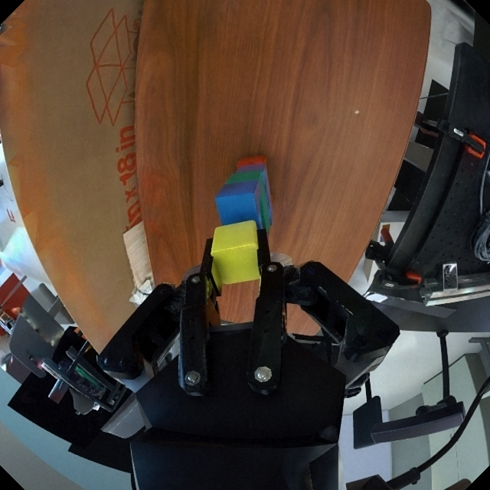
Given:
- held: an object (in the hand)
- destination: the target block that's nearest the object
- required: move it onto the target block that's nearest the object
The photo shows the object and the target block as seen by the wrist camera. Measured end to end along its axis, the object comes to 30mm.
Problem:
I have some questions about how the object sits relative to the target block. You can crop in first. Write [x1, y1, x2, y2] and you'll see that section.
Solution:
[160, 160, 300, 300]
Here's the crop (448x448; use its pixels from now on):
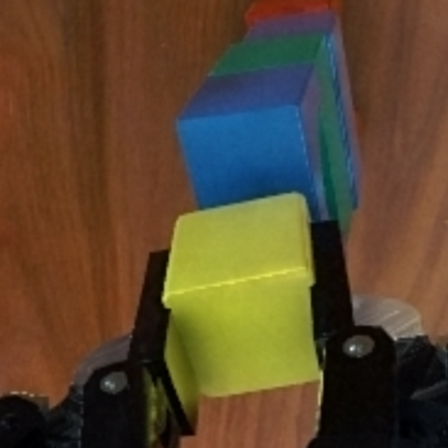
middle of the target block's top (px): [261, 229]
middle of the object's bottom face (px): [254, 254]
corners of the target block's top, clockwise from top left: [171, 122], [298, 105], [341, 324], [232, 329]
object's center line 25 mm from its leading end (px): [253, 324]
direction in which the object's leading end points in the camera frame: [-0.01, -0.58, 0.81]
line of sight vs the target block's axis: 34°
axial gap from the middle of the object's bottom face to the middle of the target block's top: 9.6 mm
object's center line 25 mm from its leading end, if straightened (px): [231, 323]
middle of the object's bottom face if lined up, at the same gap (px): [254, 251]
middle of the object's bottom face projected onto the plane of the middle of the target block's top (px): [261, 231]

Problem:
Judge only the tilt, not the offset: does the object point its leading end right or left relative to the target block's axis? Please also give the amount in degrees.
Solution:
left, 10°

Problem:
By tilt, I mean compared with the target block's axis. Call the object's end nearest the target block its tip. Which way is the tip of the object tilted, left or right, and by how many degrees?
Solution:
Left, 10 degrees

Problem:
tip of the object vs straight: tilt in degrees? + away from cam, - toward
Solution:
+3°

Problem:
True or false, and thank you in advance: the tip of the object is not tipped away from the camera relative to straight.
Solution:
False

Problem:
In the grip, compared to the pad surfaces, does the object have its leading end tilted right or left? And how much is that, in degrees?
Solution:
0°

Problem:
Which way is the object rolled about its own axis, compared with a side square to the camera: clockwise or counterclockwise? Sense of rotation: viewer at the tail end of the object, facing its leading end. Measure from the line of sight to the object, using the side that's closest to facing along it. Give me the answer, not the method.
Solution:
counterclockwise

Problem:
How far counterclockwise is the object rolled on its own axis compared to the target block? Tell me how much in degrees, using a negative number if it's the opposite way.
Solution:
+1

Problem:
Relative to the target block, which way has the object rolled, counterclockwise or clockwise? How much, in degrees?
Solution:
counterclockwise, 1°
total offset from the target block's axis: 0.6 mm
